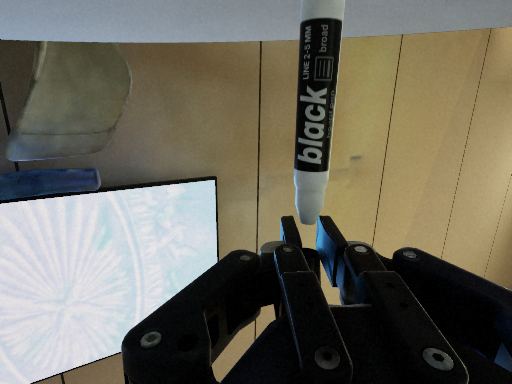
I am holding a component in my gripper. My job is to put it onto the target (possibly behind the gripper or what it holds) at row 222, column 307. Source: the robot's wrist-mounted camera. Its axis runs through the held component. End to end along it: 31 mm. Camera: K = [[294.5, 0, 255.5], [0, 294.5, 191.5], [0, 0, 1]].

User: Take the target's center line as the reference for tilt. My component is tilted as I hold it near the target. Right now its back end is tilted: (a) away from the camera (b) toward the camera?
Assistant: b

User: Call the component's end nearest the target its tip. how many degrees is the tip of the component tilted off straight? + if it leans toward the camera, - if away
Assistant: -5°

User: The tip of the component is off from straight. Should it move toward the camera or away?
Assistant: toward

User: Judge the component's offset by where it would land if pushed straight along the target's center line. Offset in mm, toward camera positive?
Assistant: -2.5 mm
